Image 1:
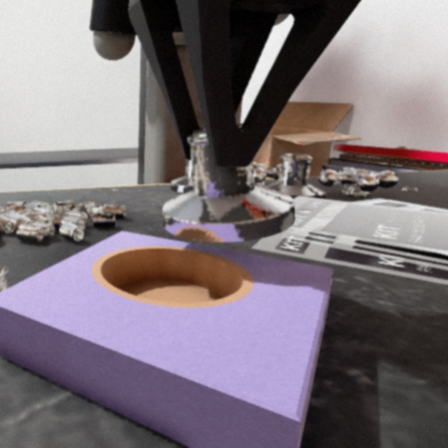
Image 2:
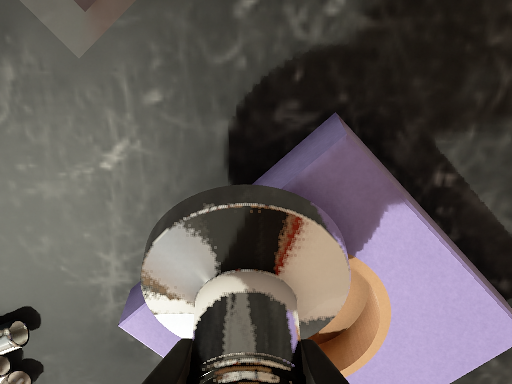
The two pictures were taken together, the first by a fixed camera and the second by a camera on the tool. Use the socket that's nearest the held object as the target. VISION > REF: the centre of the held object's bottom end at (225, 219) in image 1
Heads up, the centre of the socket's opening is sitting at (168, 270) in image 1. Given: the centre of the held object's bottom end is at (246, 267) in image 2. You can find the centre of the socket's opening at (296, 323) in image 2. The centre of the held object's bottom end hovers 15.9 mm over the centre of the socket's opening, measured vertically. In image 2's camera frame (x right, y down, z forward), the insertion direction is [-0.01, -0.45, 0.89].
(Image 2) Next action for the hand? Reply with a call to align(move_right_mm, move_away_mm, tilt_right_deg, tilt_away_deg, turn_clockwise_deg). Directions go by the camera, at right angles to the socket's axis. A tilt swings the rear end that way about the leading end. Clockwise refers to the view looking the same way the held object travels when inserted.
align(14.4, 36.0, 0, -9, 0)
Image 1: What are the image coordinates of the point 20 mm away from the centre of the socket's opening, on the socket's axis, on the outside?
(170, 225)
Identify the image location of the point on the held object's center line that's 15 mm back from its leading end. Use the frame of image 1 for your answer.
(223, 188)
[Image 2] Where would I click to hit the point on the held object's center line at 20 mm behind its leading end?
(245, 324)
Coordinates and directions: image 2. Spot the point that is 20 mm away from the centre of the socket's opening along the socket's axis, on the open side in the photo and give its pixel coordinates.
(302, 368)
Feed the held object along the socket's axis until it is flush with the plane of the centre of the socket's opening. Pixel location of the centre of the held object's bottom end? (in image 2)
(246, 236)
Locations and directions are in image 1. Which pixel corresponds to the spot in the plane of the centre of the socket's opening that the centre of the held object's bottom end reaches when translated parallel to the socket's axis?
(222, 251)
